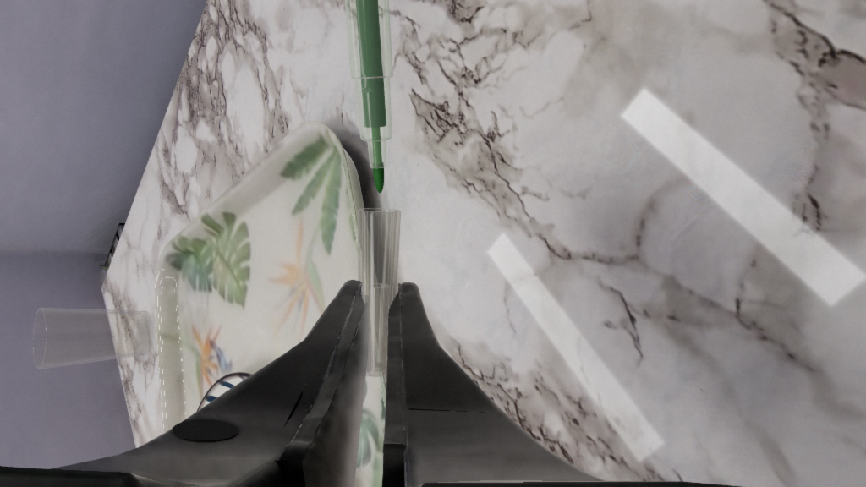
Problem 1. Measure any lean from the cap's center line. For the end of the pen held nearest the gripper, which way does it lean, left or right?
left

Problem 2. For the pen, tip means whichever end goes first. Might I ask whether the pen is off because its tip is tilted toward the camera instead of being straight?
No

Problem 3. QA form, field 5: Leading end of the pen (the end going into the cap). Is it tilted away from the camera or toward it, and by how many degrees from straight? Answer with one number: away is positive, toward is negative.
8°

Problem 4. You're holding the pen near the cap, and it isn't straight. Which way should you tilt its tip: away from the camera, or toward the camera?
toward
